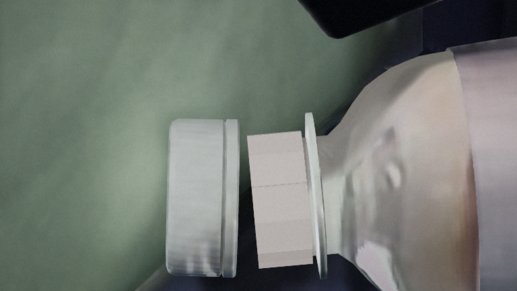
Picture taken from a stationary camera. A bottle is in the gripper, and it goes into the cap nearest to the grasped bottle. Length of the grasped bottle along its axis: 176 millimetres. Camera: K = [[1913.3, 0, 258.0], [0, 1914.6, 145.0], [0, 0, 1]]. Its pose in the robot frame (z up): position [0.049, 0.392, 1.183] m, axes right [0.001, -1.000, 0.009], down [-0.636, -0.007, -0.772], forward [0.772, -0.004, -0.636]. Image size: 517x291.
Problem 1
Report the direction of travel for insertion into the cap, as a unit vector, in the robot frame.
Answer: [-0.01, 1.00, 0.03]
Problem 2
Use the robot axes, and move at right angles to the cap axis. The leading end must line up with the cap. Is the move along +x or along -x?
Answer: +x
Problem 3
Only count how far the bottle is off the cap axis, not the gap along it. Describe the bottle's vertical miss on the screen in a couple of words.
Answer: Too far down
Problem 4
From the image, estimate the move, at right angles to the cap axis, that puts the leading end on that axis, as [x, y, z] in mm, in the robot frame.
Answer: [1.7, 0.0, -0.5]
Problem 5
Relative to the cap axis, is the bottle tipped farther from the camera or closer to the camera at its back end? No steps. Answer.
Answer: Closer
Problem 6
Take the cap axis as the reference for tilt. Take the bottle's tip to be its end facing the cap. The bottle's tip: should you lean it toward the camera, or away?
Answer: toward
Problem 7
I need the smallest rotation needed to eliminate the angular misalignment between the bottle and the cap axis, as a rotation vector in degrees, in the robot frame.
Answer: [6, 0, -3]
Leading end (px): (252, 201)
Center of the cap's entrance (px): (237, 198)
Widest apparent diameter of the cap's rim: 140 px
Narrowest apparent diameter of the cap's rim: 3 px
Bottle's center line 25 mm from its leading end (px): (354, 192)
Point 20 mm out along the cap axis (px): (318, 199)
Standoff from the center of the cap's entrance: 3.8 mm
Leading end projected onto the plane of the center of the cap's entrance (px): (237, 201)
